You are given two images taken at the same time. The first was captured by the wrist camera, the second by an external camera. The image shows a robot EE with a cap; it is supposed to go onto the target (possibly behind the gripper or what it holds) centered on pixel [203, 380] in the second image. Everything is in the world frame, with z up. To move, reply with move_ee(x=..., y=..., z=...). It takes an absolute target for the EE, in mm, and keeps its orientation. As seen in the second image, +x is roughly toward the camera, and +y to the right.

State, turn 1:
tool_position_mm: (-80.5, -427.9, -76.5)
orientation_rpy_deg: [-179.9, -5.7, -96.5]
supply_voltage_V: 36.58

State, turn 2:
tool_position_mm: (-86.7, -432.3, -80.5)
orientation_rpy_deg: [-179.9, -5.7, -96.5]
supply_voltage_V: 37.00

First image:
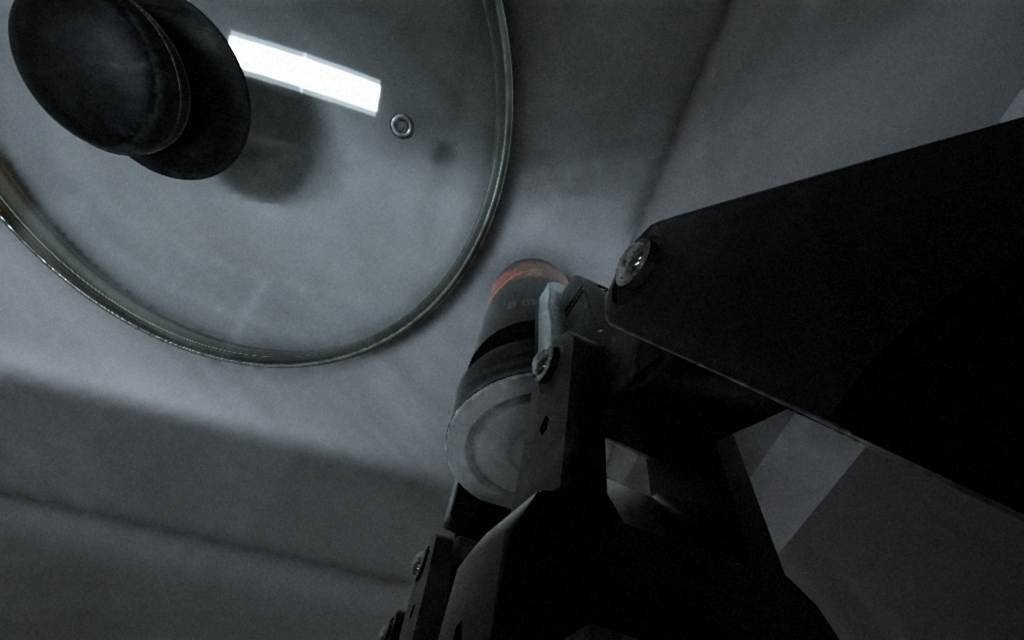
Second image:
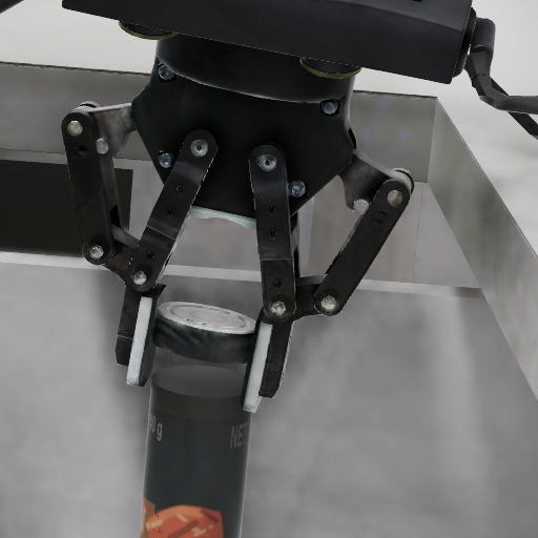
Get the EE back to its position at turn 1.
move_ee(x=-80.5, y=-427.9, z=-76.5)

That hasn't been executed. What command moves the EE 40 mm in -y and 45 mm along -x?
move_ee(x=-131.7, y=-472.3, z=-80.5)
